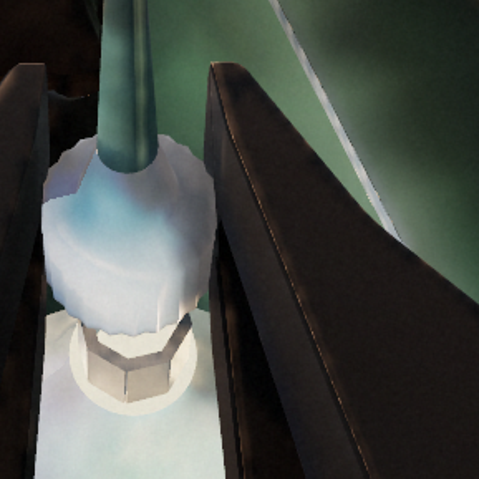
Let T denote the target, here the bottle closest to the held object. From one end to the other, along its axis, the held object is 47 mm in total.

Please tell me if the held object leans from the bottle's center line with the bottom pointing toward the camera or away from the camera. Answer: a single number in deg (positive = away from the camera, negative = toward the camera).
1
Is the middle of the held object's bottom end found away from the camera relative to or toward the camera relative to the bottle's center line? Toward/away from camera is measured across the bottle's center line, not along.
Toward
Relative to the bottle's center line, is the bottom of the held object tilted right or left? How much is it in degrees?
Right, 1°
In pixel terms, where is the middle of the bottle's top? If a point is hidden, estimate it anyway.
(134, 316)
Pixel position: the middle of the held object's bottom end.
(129, 256)
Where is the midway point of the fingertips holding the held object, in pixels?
(127, 112)
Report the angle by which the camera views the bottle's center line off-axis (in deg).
27°
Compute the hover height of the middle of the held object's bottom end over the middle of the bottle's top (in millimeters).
19 mm
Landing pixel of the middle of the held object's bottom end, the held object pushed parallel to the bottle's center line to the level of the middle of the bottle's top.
(125, 351)
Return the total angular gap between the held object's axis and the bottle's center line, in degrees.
2°
